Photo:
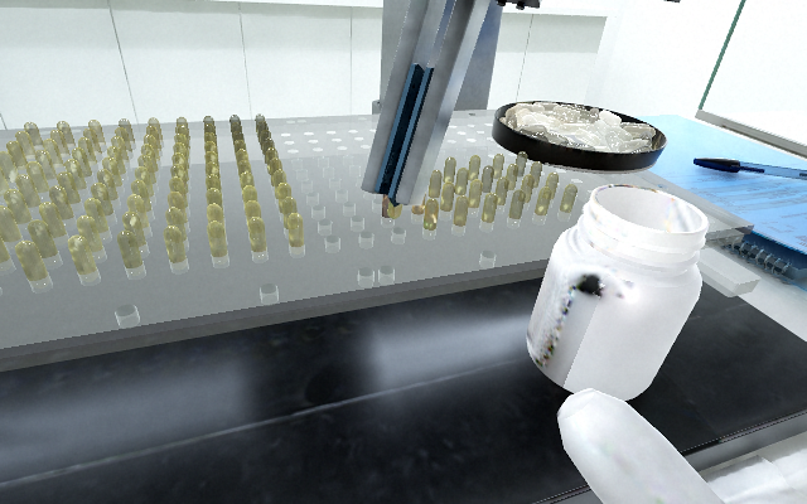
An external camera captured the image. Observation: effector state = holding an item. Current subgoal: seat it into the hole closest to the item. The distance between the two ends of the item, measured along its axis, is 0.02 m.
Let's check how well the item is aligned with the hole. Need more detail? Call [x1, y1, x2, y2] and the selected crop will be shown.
[340, 140, 470, 270]
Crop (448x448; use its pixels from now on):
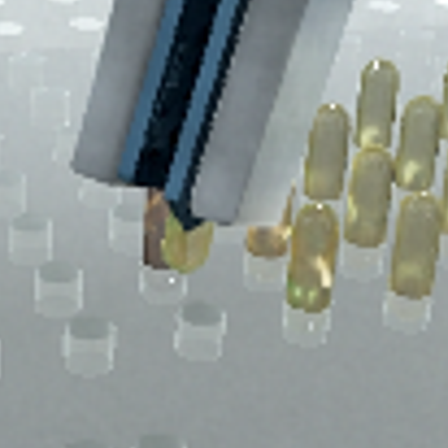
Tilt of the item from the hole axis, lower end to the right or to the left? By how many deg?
7° left
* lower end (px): [181, 271]
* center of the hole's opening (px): [201, 313]
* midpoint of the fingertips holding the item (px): [178, 194]
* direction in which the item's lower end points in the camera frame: [-0.19, 0.88, 0.44]
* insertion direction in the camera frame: [-0.07, 0.84, 0.54]
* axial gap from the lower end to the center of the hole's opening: 6.4 mm
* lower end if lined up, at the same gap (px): [204, 271]
